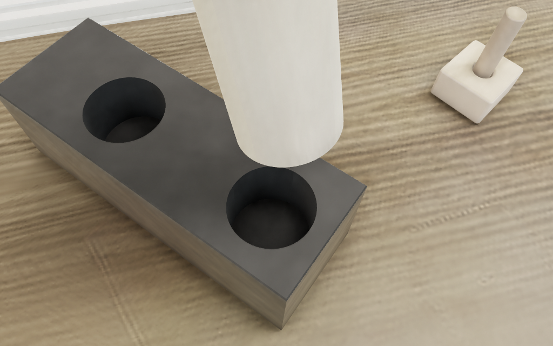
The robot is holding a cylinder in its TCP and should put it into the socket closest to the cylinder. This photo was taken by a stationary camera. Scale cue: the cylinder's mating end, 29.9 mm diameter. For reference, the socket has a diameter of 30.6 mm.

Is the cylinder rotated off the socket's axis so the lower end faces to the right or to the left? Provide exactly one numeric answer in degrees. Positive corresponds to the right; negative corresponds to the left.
11.1
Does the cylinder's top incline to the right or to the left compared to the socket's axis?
left
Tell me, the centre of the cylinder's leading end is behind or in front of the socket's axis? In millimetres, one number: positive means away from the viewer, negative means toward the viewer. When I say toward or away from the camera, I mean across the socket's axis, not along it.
6
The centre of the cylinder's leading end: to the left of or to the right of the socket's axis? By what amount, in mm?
4 mm right
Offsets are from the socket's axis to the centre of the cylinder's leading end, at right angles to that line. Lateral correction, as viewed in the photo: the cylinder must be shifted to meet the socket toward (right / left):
Left
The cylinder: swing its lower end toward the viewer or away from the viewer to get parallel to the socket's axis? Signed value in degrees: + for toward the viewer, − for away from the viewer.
-7.3
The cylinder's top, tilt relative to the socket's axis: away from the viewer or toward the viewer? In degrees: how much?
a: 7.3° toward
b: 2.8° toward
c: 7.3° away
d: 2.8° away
c
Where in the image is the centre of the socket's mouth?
[271, 205]
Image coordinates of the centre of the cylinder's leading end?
[288, 124]
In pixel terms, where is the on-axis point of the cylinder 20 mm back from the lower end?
[277, 67]
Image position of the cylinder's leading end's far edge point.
[292, 87]
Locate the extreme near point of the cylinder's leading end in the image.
[285, 167]
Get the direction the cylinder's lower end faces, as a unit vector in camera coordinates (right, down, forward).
[0.16, 0.60, 0.78]
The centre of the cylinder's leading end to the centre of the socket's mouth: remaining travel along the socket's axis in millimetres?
37 mm
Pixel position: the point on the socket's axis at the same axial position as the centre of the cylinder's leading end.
[274, 144]
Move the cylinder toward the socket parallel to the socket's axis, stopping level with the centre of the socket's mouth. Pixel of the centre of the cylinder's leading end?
[283, 189]
